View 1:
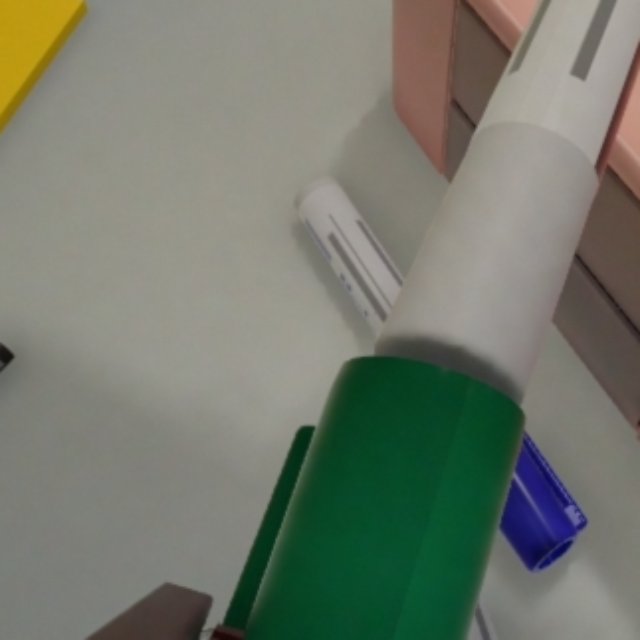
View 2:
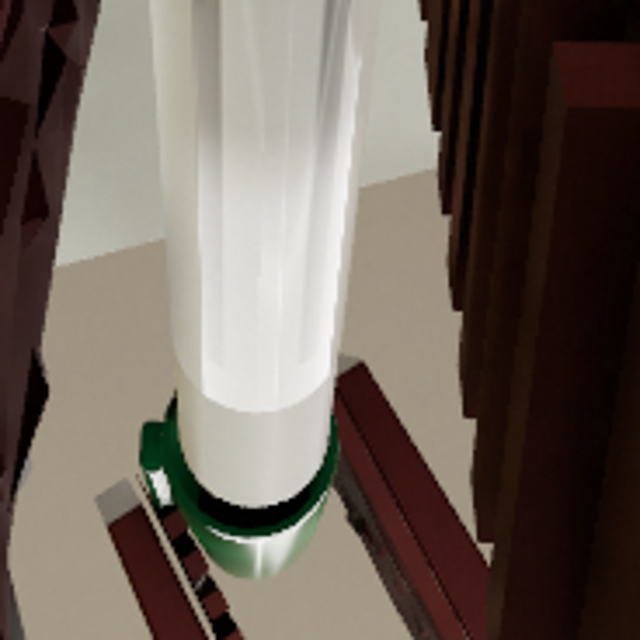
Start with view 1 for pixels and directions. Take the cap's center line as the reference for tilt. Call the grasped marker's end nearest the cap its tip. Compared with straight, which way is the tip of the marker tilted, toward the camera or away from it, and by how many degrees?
Toward the camera, 8°

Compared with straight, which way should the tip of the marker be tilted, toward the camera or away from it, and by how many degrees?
Away from the camera, 8°

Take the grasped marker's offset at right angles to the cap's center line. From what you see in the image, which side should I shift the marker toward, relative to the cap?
The left

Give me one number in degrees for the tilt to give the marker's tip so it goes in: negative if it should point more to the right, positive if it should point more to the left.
-5°
